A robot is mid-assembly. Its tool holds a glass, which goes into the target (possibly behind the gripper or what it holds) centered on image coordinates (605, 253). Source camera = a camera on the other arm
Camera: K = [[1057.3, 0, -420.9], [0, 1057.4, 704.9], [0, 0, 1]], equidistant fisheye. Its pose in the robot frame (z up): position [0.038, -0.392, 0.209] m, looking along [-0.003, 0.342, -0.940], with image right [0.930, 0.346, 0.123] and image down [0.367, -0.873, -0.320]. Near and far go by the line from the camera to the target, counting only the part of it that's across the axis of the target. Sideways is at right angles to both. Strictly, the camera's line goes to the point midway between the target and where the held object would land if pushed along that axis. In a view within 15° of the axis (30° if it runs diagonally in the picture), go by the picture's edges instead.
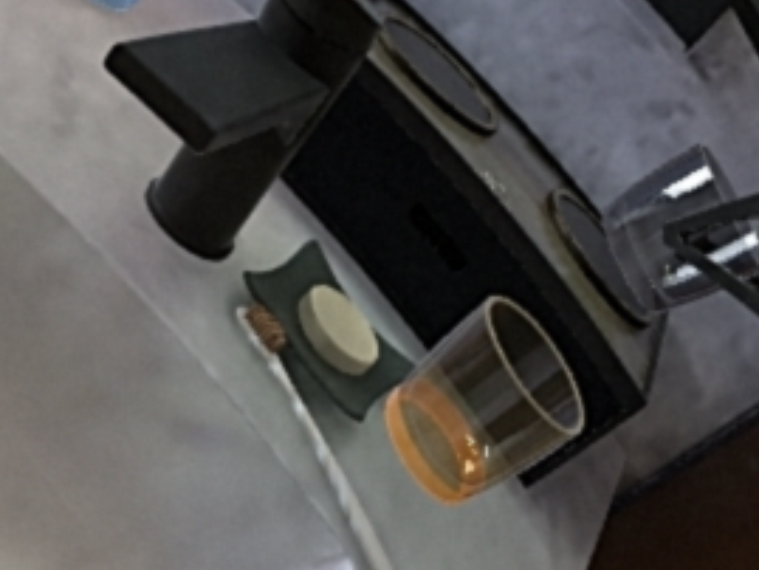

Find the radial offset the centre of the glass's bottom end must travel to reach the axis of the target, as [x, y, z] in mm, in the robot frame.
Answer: [1.8, 21.2, 0.0]

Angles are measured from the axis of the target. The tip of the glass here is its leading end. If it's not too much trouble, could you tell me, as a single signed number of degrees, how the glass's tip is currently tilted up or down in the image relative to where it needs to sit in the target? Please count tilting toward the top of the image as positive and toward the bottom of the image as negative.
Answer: +10°

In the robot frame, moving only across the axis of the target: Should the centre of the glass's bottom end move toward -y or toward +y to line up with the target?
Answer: +y

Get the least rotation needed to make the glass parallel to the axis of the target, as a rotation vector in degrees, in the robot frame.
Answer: [-7, -7, 0]

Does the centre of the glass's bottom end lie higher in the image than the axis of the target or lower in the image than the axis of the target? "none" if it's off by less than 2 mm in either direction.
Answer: lower

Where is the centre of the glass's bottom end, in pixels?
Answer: [629, 261]

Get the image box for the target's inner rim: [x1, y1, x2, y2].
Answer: [558, 193, 649, 317]

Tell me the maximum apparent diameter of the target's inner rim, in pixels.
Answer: 149 px

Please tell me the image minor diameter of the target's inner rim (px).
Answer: 31 px

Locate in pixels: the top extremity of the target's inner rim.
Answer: [560, 193]

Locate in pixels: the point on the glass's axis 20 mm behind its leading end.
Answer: [656, 247]

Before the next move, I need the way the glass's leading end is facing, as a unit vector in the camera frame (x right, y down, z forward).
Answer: [-0.19, 0.16, 0.97]

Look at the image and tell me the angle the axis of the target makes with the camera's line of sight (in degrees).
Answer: 76°

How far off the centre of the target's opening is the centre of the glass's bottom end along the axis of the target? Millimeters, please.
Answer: 14.5 mm

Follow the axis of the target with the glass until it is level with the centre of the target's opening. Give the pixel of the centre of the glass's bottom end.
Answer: [613, 276]
